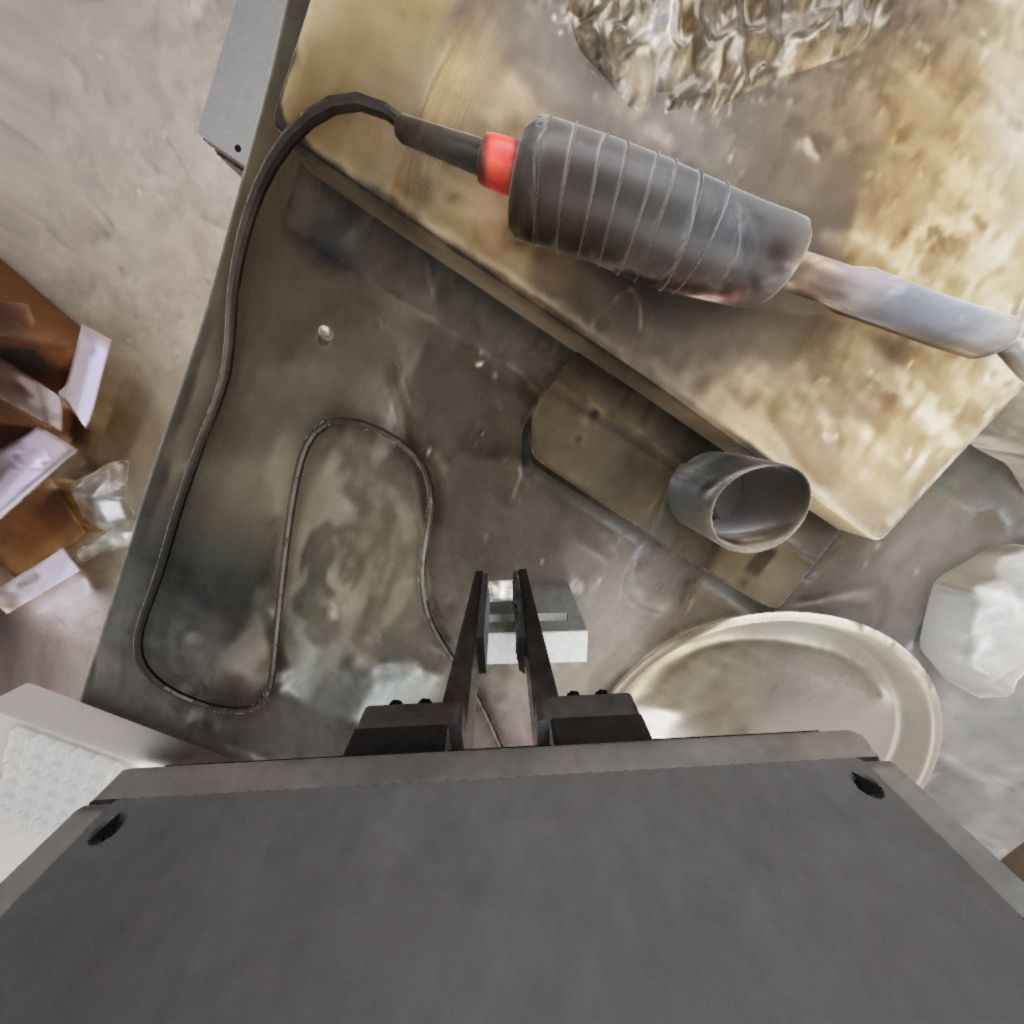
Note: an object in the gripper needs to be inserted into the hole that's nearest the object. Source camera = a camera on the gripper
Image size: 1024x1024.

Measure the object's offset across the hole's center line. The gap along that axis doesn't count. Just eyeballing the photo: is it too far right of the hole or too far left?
It's too far right.
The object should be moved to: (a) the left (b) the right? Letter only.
a
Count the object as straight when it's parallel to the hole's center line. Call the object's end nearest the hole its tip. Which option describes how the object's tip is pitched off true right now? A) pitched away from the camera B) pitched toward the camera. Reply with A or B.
A
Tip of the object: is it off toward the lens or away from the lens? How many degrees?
Away from the lens, 22°
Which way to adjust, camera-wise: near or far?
Far.
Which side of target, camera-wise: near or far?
Near.
